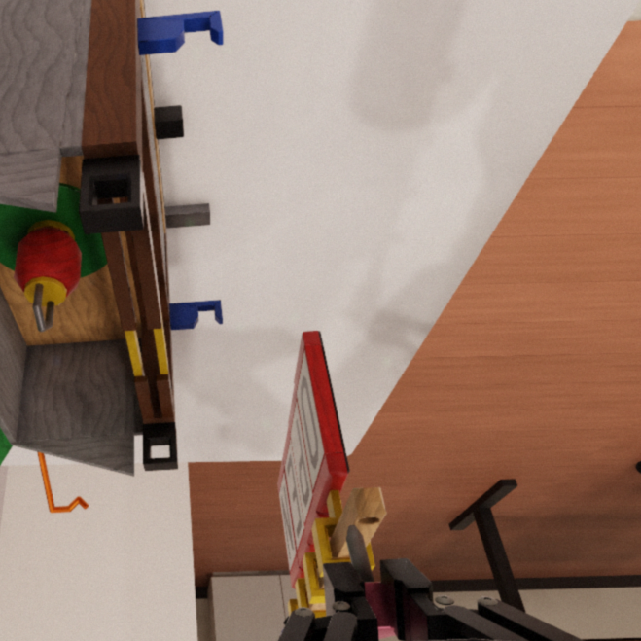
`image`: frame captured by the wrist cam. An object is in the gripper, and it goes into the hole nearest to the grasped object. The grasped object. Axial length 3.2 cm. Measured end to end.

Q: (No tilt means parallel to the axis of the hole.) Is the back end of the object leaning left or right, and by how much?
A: Right, 2°
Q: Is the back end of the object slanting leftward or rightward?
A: It slants rightward.
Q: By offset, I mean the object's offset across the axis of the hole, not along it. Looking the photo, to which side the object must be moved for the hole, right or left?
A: Right
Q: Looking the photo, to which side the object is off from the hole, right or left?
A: Left
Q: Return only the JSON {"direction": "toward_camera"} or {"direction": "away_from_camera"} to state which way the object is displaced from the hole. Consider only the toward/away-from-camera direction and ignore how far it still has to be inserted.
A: {"direction": "toward_camera"}
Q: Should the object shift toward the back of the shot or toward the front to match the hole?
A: Toward the back
